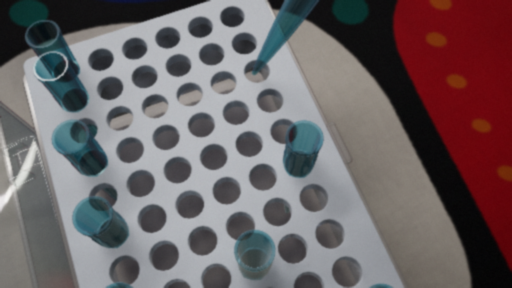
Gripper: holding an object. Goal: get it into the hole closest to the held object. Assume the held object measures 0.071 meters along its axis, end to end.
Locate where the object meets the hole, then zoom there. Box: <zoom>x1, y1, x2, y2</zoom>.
<zoom>180, 10, 300, 130</zoom>
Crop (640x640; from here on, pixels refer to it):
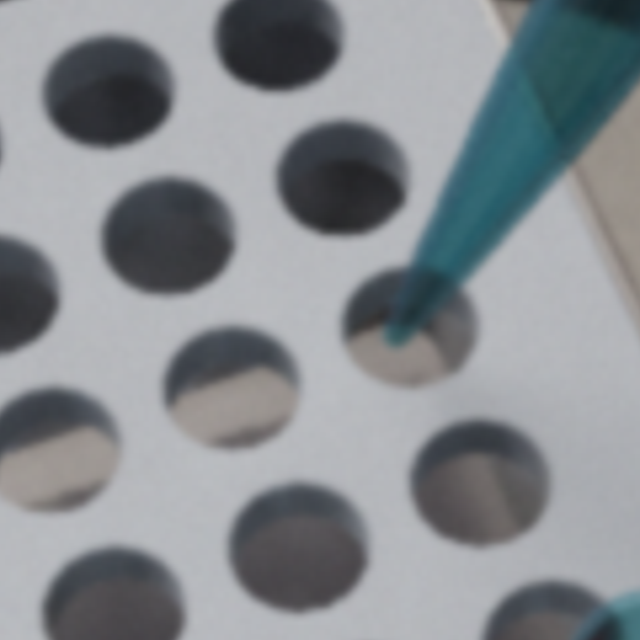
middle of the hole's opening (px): (410, 326)
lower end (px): (394, 336)
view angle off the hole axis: 30 deg
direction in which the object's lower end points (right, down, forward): [-0.28, 0.30, 0.91]
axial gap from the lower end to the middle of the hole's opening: 1.3 mm
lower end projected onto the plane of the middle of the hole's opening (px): (394, 348)
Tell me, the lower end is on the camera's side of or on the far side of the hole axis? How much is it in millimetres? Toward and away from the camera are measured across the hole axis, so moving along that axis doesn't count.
camera's side, 1.4 mm
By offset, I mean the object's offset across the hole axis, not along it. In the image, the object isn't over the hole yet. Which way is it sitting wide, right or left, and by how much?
Left, 0.9 mm
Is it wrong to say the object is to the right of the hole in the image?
Yes
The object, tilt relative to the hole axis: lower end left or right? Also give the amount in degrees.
left, 16 deg
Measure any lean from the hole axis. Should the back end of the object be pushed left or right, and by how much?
Left, 16°
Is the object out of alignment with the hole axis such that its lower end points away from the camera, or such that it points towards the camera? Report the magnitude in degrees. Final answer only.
away, 5 deg
